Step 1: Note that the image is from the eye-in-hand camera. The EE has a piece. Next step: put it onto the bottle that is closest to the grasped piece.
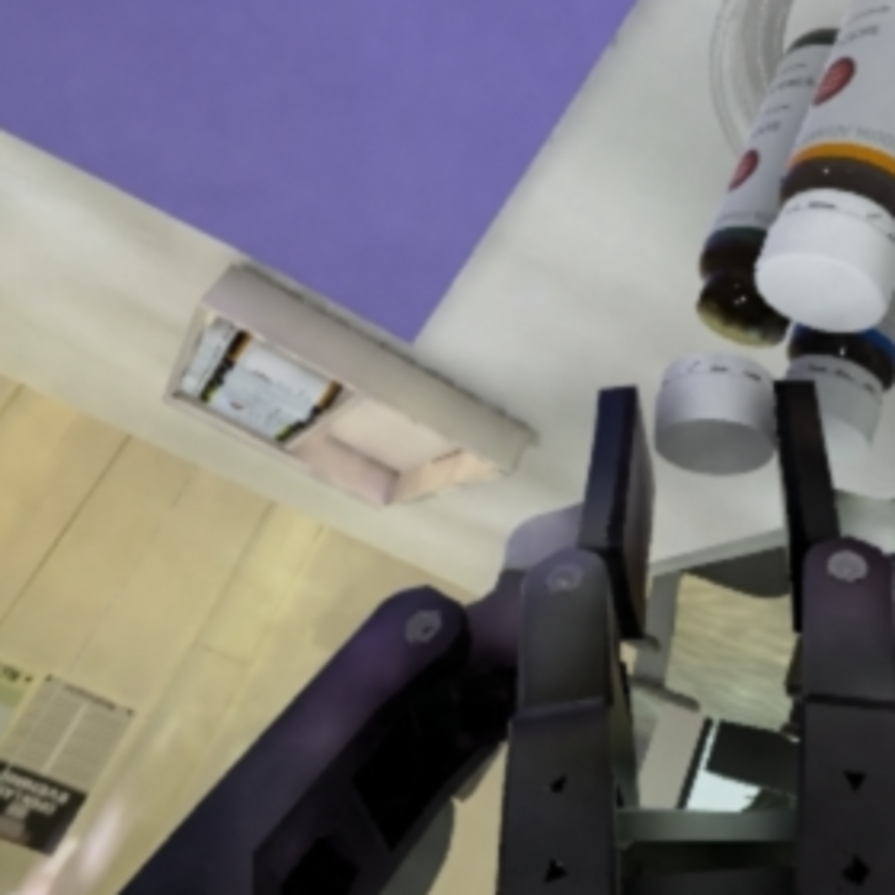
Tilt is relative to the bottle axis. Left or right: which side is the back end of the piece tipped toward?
Right

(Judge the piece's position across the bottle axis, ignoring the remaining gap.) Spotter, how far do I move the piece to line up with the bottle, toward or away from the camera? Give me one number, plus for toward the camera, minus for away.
-3 mm

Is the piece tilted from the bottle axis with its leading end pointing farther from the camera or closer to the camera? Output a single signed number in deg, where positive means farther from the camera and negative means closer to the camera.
8.3

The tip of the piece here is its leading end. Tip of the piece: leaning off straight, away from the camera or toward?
Away

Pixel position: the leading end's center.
[718, 383]

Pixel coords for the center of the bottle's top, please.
[740, 321]

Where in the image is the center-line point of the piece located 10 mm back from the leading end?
[715, 431]

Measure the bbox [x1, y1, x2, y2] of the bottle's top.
[696, 293, 786, 347]

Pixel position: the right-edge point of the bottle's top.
[785, 338]

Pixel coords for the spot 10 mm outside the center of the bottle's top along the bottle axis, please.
[724, 365]

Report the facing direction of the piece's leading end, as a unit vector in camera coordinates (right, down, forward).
[0.10, -0.82, 0.57]

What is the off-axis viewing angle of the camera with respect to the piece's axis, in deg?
58.5

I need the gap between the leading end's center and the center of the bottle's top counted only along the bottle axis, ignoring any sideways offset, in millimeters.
15

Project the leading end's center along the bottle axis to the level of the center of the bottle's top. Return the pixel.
[744, 313]

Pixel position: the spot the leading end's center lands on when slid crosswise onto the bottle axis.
[714, 389]
